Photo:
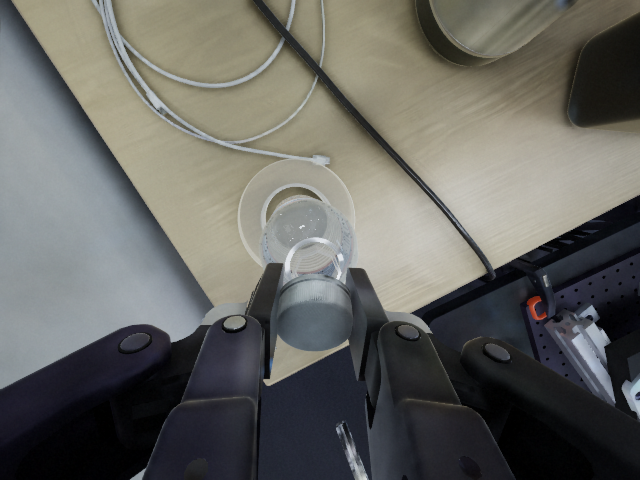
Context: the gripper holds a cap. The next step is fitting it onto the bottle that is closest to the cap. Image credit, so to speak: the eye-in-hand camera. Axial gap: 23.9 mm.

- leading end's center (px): (314, 302)
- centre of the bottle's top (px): (317, 273)
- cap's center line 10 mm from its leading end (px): (314, 323)
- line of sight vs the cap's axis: 46.1°
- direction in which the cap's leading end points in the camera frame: [-0.02, -0.53, 0.85]
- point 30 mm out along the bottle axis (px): (326, 301)
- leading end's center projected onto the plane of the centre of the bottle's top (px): (309, 280)

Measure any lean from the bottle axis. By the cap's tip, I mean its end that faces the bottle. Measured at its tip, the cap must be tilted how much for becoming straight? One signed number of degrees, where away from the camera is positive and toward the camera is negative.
+18.8°

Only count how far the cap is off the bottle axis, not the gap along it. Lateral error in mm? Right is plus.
-4.2 mm

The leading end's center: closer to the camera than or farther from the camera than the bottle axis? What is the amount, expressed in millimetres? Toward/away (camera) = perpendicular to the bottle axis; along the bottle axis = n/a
2.1 mm farther

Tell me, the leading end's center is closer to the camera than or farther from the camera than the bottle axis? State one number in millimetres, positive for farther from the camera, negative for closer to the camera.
2.1

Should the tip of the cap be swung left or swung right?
It should be swung left.

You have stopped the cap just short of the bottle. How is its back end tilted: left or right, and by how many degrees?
Left, 10.5°
